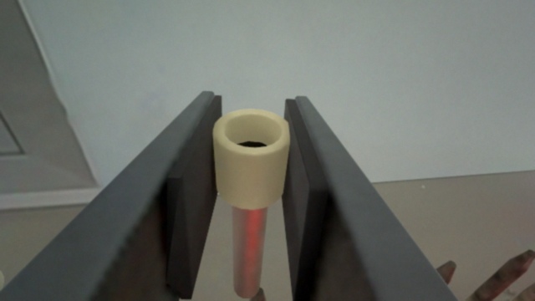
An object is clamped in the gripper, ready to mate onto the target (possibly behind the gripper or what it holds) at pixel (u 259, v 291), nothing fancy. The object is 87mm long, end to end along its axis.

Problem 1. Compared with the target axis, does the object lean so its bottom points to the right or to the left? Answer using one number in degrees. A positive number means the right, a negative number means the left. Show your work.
Bottom at [246, 285]
50 mm back along its center line: [249, 215]
If it were straight, that would be at [250, 213]
The difference has a component of 0.5 px to the left
At about 2.87 px/mm, that's 0.5 / 2.87 = 0.2 mm
Its top leans asin(0.2 / 50) = 0° that way
Final answer: 0
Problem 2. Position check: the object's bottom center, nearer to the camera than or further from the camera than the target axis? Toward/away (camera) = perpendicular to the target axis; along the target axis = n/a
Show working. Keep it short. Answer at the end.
Bottom at [246, 285], target at [259, 291]
Gap along the axis ≈ 2.0 mm
Pushed straight on, it lands at [246, 287]
Its miss has a component of 3.5 px further from the camera
Scale that way ≈ 2.18 px/mm
Offset = 3.5 / 2.18 = 1.6 mm
Final answer: Further
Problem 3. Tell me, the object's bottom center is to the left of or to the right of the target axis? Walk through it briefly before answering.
Bottom at [246, 285], target at [259, 291]
Gap along the axis ≈ 2.0 mm
Pushed straight on, it lands at [246, 287]
Its miss has a component of 12.7 px to the left
Scale that way ≈ 2.18 px/mm
Offset = 12.7 / 2.18 = 5.8 mm
Final answer: Left
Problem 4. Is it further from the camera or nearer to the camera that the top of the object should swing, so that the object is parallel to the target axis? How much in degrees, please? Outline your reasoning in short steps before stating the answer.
Bottom at [246, 285]
50 mm back along its center line: [249, 215]
If it were straight, that would be at [250, 213]
The difference has a component of 1.5 px nearer to the camera
At about 2.28 px/mm, that's 1.5 / 2.28 = 0.7 mm
Its top leans asin(0.7 / 50) = 1° that way, so its bottom points further from the camera
Final answer: Further, 1 degree
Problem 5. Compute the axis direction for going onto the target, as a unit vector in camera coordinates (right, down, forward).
[-0.07, 0.79, 0.61]
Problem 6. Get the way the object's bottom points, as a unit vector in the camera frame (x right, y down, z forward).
[-0.07, 0.78, 0.62]
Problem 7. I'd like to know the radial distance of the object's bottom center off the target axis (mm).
6.0 mm
